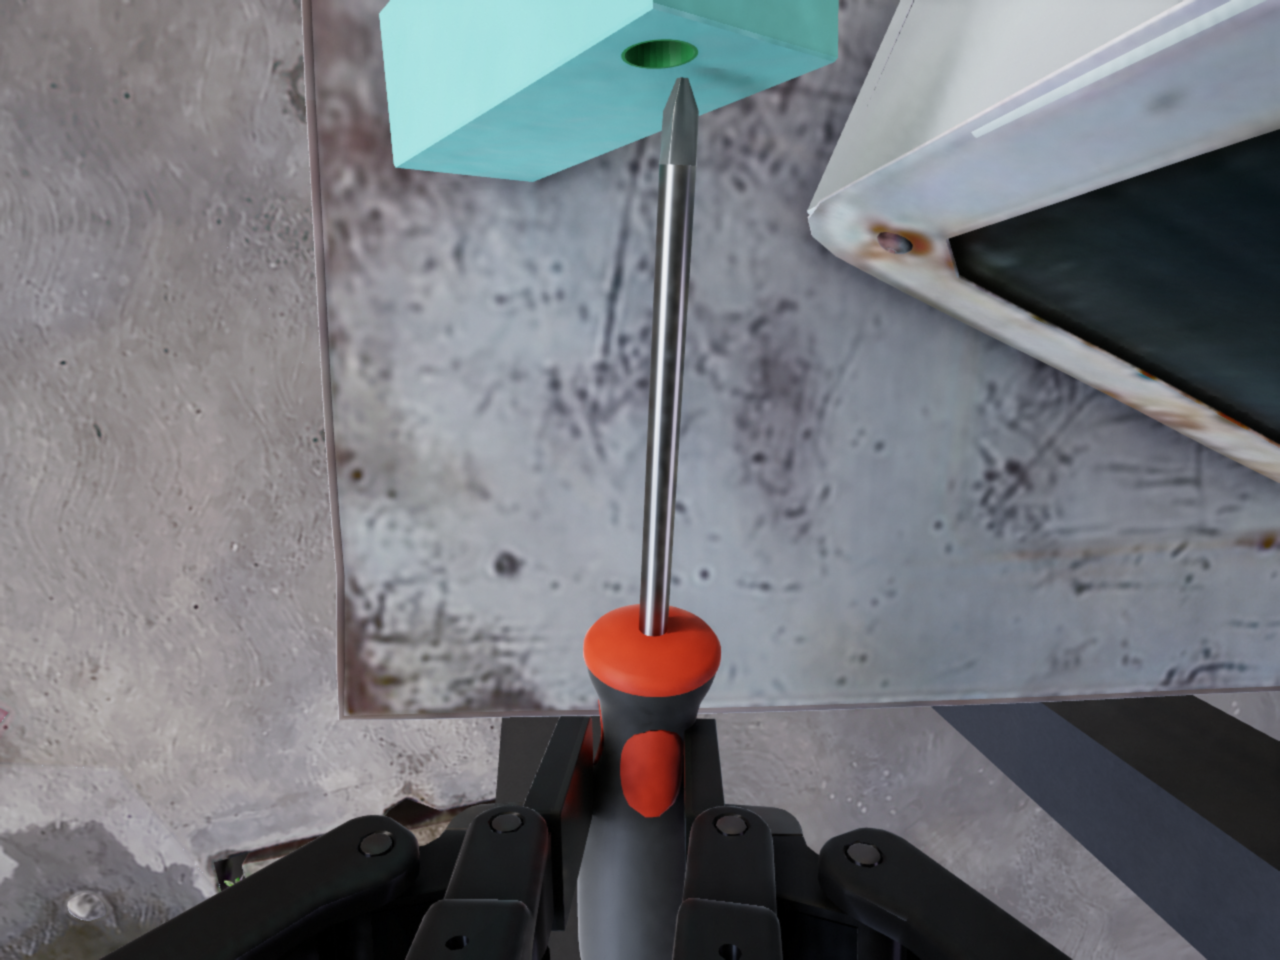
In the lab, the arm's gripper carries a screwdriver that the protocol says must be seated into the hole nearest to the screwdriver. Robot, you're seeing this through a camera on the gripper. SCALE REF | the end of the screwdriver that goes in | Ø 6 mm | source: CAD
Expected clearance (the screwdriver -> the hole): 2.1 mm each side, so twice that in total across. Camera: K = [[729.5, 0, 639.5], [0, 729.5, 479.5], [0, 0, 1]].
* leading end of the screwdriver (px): [682, 77]
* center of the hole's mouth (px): [659, 54]
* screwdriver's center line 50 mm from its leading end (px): [665, 401]
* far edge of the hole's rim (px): [660, 67]
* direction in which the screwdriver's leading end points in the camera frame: [0.04, -0.93, -0.38]
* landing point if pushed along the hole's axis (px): [682, 61]
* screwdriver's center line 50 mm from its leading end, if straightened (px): [691, 412]
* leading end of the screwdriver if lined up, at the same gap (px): [660, 71]

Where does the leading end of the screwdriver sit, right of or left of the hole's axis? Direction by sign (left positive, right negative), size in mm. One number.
-3.3

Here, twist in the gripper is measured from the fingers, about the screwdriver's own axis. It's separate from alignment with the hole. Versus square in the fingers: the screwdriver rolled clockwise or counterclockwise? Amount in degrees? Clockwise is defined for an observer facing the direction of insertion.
clockwise, 25 deg

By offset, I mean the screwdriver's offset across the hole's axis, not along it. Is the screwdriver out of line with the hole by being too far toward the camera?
No

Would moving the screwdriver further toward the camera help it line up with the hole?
Yes

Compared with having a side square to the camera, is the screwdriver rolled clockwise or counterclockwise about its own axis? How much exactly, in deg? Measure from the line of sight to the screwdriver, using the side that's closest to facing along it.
clockwise, 24 deg

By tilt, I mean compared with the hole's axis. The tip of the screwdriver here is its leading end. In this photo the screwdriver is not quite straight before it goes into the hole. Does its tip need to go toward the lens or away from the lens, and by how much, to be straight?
Away from the lens, 11°

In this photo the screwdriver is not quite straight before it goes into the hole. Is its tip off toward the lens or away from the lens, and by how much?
Toward the lens, 11°

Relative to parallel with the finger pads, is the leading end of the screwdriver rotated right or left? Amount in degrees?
right, 4 deg
